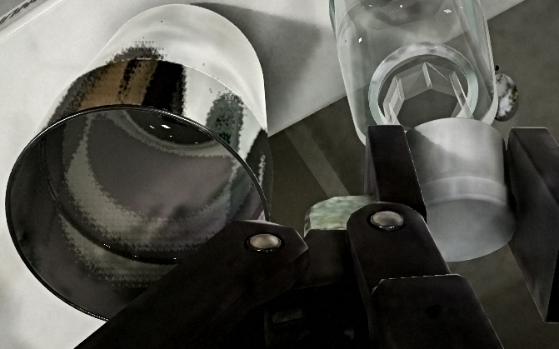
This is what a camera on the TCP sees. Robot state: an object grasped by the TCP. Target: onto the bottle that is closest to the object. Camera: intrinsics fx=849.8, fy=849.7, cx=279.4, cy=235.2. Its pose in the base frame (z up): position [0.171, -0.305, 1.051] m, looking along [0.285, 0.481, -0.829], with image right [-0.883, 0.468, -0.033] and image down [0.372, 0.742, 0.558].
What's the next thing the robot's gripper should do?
Tilt the object's back end 6° right and 23° towards the camera, pivoting on its leading end. Shift the object 1.6 mm left and 2.3 mm towards the camera. Then guide it straight on.

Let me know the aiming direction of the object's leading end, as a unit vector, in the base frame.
[-0.16, -0.37, -0.91]

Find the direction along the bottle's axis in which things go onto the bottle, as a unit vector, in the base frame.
[0.00, 0.00, -1.00]

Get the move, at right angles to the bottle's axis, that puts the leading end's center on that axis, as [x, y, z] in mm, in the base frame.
[1.2, -2.5, 0.0]

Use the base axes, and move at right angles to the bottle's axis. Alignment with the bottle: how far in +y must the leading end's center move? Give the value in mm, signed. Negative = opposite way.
-2.5

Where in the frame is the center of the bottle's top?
(429, 122)

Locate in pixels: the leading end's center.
(446, 153)

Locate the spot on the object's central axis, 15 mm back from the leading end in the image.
(454, 215)

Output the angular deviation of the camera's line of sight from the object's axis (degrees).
53°

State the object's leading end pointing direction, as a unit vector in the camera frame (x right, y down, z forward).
[0.00, -0.85, 0.53]

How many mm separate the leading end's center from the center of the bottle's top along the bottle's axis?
10.7 mm

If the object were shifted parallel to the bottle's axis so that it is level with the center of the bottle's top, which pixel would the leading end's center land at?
(439, 129)

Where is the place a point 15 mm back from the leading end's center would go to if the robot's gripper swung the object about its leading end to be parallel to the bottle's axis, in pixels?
(456, 192)

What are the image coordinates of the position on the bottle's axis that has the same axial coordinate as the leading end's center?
(435, 146)
